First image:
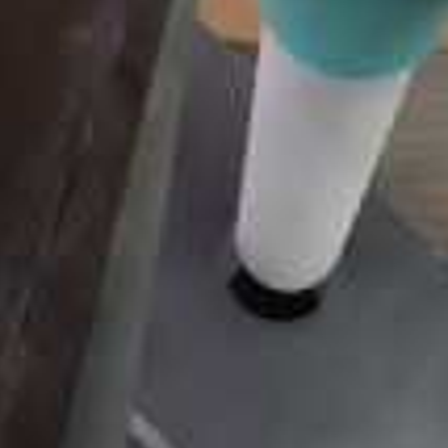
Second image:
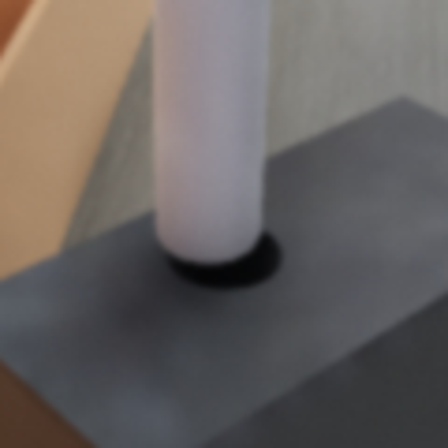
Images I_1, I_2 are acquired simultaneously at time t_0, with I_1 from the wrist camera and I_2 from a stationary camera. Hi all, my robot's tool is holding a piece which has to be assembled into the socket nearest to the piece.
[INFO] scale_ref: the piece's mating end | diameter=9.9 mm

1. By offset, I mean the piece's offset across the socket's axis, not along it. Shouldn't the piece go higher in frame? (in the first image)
No
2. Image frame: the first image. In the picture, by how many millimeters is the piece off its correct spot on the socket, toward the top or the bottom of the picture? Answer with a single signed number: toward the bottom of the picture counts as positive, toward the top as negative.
-1.6 mm
